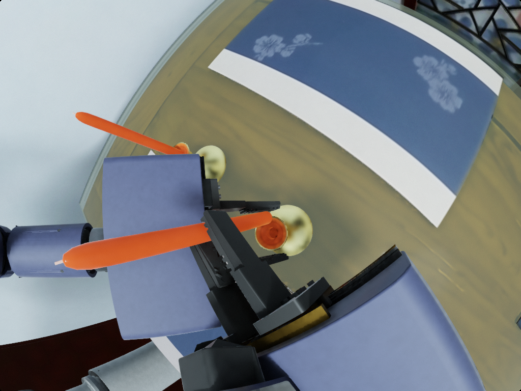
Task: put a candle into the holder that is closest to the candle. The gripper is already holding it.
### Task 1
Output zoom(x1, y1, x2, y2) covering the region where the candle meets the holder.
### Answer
zoom(230, 160, 330, 260)
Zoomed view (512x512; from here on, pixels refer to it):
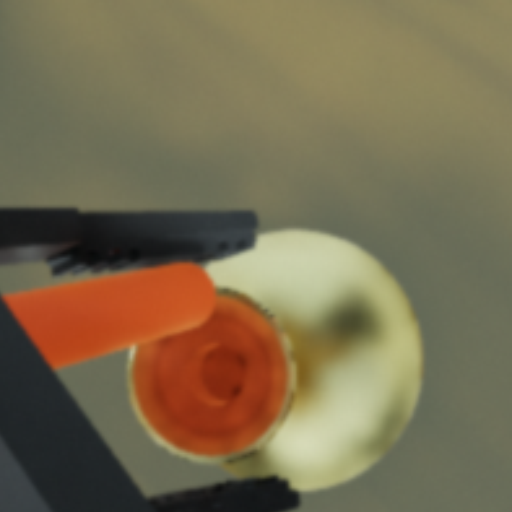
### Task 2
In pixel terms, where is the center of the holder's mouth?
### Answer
(208, 375)
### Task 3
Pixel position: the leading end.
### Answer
(187, 294)
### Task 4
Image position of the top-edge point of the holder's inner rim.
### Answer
(203, 297)
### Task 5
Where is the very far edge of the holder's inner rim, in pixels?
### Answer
(135, 379)
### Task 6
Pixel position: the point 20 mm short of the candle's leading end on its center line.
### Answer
(134, 307)
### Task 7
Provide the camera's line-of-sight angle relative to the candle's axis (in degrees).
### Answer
26 degrees
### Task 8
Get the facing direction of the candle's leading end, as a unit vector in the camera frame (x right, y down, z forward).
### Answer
[0.45, -0.02, 0.89]
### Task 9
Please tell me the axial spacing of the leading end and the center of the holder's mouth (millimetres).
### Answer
24.6 mm
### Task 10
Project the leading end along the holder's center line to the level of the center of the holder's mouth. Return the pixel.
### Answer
(229, 296)
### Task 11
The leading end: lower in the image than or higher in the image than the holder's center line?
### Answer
Higher
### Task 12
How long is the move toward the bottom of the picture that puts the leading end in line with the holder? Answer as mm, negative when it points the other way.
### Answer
15.3
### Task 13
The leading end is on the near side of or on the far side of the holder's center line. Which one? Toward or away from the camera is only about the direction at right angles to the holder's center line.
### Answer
Near side
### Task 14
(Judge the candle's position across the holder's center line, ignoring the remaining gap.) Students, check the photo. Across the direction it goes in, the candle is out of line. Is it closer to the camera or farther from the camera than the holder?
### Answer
Closer
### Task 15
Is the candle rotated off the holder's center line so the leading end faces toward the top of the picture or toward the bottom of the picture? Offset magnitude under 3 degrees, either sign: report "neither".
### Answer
Up
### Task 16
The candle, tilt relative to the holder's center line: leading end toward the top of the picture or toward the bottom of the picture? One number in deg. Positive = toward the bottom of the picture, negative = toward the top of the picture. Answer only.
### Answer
-6
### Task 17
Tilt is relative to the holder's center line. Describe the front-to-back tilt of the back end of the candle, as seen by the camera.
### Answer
Leaning away from the camera
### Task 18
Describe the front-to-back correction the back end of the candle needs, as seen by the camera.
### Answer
Leaning toward the camera
